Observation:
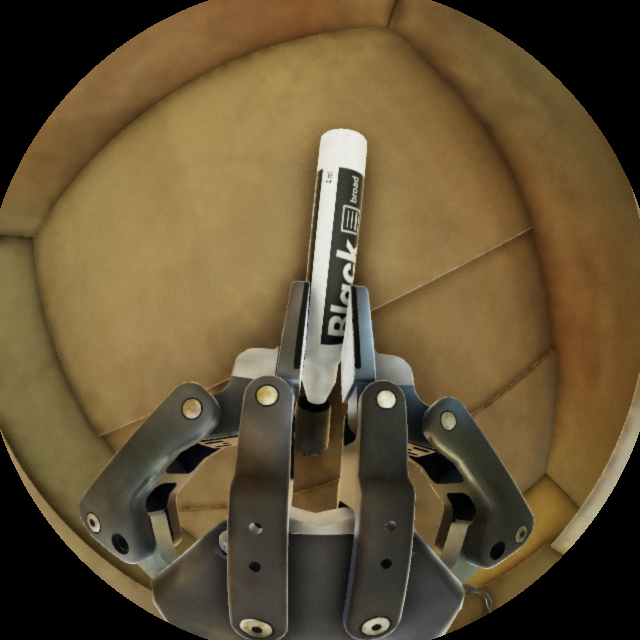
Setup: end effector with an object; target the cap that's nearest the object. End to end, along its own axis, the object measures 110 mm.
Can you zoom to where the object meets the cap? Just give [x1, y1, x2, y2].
[230, 300, 400, 470]
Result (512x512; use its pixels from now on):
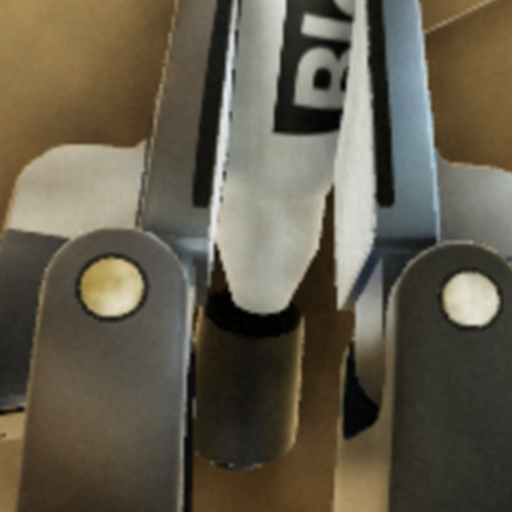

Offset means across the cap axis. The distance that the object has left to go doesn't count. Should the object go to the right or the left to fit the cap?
It should go to the left.

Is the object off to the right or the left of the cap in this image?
The right

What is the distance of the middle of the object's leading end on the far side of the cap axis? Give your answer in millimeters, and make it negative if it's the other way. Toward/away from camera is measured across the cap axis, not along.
-0.3

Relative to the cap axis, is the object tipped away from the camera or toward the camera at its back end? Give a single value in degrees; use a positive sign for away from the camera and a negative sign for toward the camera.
-4
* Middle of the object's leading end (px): (260, 298)
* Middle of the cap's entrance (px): (252, 313)
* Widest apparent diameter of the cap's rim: 100 px
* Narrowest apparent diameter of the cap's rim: 48 px
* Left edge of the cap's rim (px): (202, 306)
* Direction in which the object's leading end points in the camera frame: [-0.10, 0.97, 0.22]
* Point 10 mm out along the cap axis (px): (260, 252)
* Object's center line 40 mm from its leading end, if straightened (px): (297, 24)
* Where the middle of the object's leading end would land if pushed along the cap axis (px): (258, 314)
